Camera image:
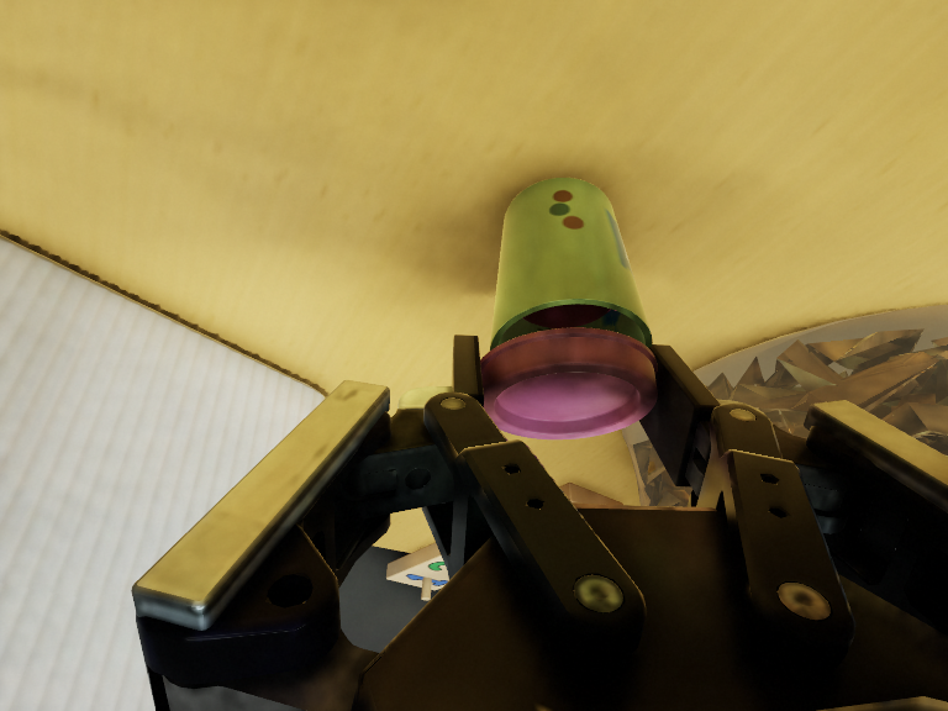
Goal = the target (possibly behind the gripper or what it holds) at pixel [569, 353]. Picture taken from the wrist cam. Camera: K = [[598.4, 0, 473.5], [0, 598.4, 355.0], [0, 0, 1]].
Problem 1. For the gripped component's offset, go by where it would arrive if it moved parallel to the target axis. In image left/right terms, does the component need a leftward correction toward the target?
No
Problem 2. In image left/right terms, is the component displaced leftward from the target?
Yes
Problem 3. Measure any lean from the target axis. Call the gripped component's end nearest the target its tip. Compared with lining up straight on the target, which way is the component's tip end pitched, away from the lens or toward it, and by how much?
Toward the lens, 7°
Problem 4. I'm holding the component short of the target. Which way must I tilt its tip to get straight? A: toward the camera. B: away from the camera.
B
